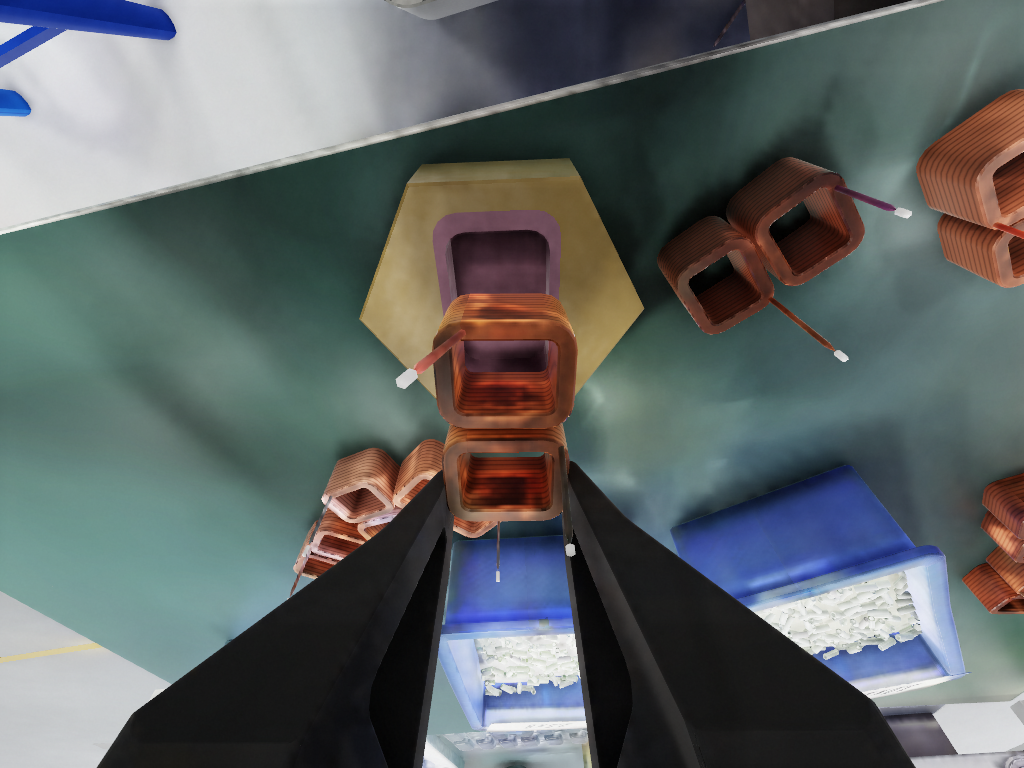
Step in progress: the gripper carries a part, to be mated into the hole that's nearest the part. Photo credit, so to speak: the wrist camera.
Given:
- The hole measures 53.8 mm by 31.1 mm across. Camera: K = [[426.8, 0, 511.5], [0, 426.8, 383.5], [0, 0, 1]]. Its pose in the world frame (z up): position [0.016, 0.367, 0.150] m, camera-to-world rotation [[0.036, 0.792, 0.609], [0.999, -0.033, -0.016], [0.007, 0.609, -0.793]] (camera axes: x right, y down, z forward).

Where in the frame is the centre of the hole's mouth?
(500, 314)
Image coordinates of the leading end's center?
(506, 389)
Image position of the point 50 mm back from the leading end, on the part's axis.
(502, 525)
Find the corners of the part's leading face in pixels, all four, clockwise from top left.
(444, 293), (567, 292), (557, 467), (457, 467)
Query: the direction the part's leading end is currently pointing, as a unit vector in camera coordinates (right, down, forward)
[0.00, -0.45, 0.90]
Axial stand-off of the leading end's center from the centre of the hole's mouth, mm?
32.7 mm
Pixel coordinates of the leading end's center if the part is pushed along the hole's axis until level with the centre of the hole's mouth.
(506, 328)
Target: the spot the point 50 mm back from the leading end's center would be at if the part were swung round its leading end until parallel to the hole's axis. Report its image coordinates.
(505, 562)
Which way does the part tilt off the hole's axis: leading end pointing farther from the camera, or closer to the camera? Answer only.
Farther
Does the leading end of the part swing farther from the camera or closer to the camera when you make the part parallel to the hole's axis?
Closer
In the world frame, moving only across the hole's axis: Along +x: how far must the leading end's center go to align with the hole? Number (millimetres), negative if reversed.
-5.1
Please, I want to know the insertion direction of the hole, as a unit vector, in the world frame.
[0.00, 0.00, -1.00]
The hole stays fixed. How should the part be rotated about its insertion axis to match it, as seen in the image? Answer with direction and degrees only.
counterclockwise 2 degrees
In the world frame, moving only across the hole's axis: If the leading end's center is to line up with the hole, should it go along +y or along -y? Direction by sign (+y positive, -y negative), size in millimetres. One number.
-1.7
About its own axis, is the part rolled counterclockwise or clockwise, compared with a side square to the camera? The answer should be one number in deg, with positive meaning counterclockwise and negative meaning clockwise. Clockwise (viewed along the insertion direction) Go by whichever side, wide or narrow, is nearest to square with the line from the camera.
2
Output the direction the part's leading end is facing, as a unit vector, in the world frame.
[0.19, 0.00, -0.98]
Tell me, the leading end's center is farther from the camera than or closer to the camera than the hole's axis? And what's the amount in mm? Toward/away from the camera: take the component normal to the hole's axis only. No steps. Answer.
Farther, 5.0 mm
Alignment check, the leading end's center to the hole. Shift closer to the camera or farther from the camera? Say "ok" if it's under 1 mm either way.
Closer
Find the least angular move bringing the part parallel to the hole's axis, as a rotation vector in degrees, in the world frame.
[0, 11, 0]
